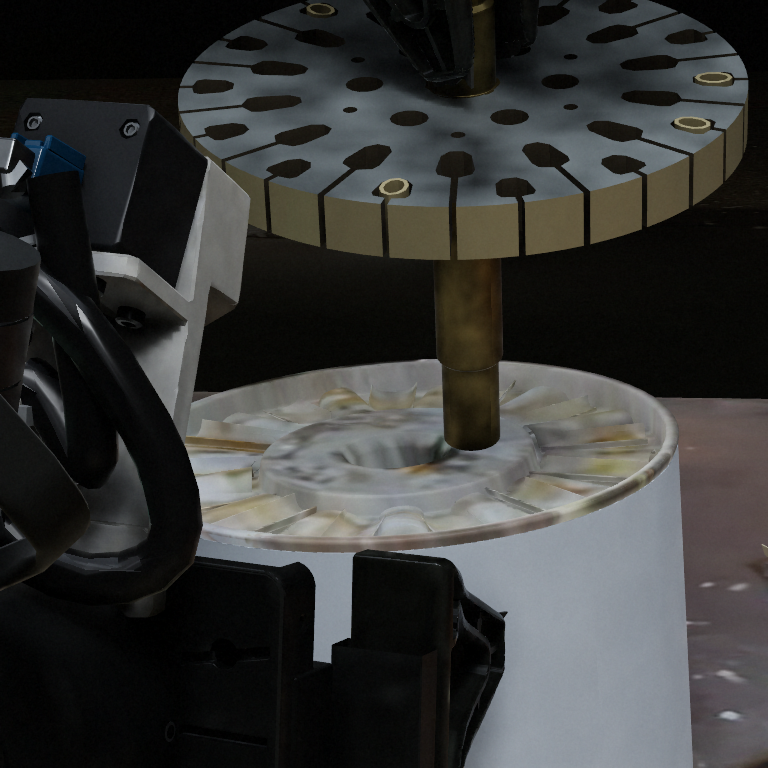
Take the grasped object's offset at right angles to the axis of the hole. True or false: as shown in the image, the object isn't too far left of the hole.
True

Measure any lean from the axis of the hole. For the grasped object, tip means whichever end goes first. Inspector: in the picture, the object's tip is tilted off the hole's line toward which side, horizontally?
Left

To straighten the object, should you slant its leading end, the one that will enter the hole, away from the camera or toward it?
toward

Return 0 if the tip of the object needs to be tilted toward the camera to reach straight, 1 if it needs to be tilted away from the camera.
0

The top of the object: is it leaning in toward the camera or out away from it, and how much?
In toward the camera, 12 degrees

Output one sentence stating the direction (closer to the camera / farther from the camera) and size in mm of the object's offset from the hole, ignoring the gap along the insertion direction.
The object is 1.5 mm closer to the camera.

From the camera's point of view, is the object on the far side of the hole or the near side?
The near side

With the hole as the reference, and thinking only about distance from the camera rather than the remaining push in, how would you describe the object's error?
Closer to the camera than the target
